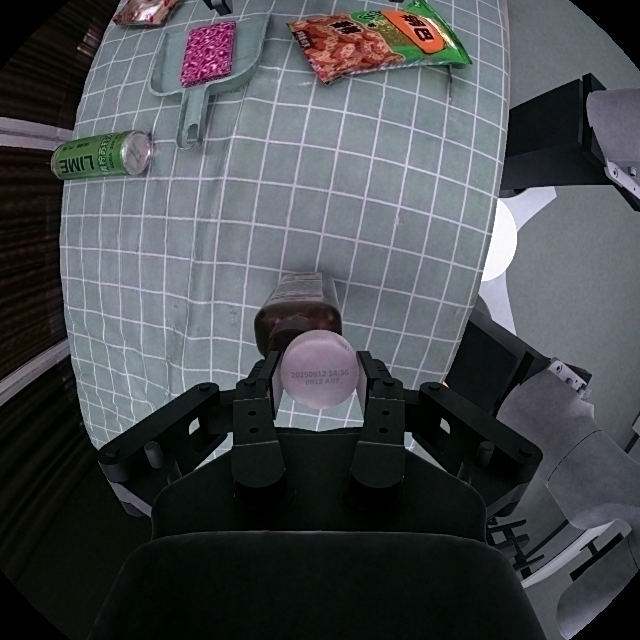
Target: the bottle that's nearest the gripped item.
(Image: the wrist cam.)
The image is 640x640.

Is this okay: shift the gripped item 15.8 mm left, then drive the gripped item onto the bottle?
Not yet. Tilt the gripped item's tail end 5.9 deg farther from the camera, pivoting on its leading end. Then make that move, and slide it straight on.
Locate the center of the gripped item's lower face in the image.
[319, 365]
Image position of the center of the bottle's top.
[292, 356]
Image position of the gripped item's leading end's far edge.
[315, 397]
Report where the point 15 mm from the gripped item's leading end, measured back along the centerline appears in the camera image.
[319, 376]
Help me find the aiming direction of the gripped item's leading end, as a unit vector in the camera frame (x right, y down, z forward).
[0.00, -0.24, 0.97]
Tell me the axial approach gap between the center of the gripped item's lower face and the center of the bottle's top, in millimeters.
7.4 mm
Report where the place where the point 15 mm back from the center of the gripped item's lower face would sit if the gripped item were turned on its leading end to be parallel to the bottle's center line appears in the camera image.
[319, 379]
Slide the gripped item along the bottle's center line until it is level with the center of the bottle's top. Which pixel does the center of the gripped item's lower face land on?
[319, 358]
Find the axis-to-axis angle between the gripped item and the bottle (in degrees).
5.9 deg
